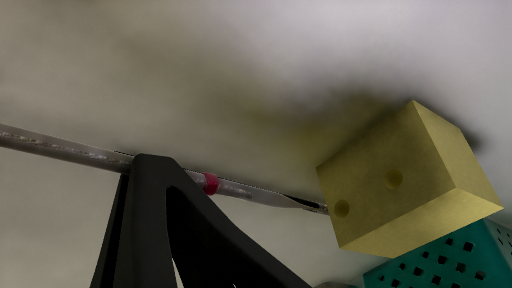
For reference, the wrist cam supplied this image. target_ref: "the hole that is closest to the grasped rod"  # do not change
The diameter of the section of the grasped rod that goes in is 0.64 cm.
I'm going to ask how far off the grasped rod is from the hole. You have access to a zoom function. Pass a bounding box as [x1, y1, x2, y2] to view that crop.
[290, 160, 390, 260]
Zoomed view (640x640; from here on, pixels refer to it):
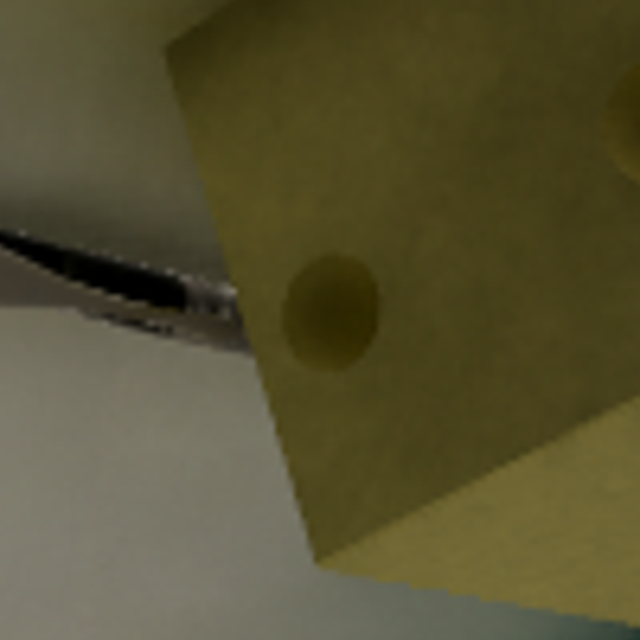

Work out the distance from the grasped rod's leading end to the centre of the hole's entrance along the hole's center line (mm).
4 mm

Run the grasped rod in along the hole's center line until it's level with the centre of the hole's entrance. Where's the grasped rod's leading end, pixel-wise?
(270, 343)

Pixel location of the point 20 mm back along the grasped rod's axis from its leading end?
(57, 292)

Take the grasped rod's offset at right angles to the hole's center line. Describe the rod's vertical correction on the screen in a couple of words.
Move it up

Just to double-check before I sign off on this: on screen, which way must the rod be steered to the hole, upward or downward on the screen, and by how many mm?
Upward, 3 mm

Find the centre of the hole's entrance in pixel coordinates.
(330, 312)

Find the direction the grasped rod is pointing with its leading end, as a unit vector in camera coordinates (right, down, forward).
[0.74, 0.25, 0.62]

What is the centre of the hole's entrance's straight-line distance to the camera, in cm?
20.5 cm

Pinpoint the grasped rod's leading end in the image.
(238, 335)

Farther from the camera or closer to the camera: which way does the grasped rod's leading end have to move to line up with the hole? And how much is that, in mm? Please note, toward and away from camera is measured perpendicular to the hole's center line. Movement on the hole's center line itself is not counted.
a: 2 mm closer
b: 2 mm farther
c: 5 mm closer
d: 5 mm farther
c

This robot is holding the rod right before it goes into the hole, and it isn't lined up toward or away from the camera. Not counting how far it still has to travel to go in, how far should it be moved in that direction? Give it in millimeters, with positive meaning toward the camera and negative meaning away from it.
+5 mm

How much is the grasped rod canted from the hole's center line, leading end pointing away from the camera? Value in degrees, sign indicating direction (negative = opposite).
+1

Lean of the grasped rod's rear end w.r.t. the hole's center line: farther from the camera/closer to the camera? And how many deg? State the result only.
closer, 1°

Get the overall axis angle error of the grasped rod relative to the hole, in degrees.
1°
